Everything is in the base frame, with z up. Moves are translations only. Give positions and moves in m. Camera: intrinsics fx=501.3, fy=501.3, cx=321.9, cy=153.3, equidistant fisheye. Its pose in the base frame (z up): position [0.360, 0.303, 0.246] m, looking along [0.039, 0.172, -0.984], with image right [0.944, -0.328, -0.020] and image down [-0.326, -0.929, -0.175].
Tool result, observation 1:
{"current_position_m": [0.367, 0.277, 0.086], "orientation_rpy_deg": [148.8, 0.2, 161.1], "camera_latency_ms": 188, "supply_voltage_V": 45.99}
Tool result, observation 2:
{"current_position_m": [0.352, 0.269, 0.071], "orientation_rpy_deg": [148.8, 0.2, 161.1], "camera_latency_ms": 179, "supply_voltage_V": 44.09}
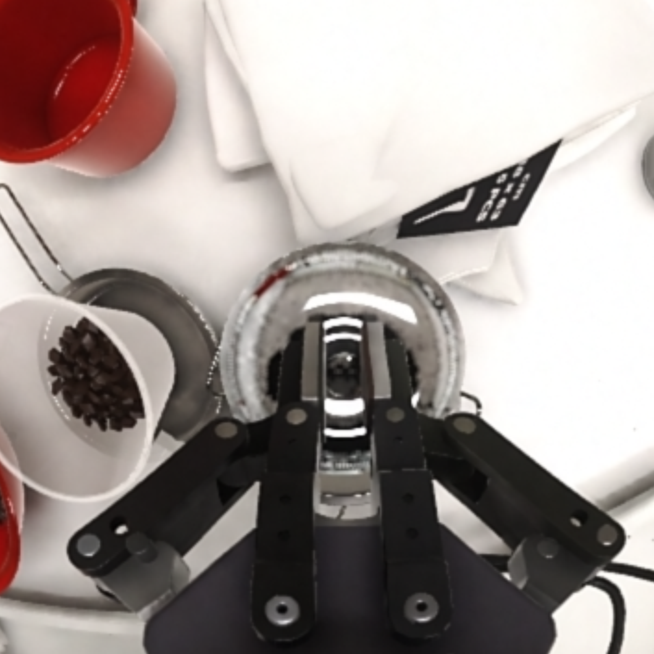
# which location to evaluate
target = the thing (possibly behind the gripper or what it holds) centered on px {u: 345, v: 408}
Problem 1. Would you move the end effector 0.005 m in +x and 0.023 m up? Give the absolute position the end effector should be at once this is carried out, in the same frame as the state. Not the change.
[0.357, 0.269, 0.094]
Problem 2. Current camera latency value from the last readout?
179 ms
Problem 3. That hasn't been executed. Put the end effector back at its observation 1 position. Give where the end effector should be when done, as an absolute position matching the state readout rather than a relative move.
[0.367, 0.277, 0.086]
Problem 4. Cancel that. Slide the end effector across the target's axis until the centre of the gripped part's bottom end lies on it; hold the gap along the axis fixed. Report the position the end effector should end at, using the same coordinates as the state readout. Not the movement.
[0.346, 0.247, 0.071]
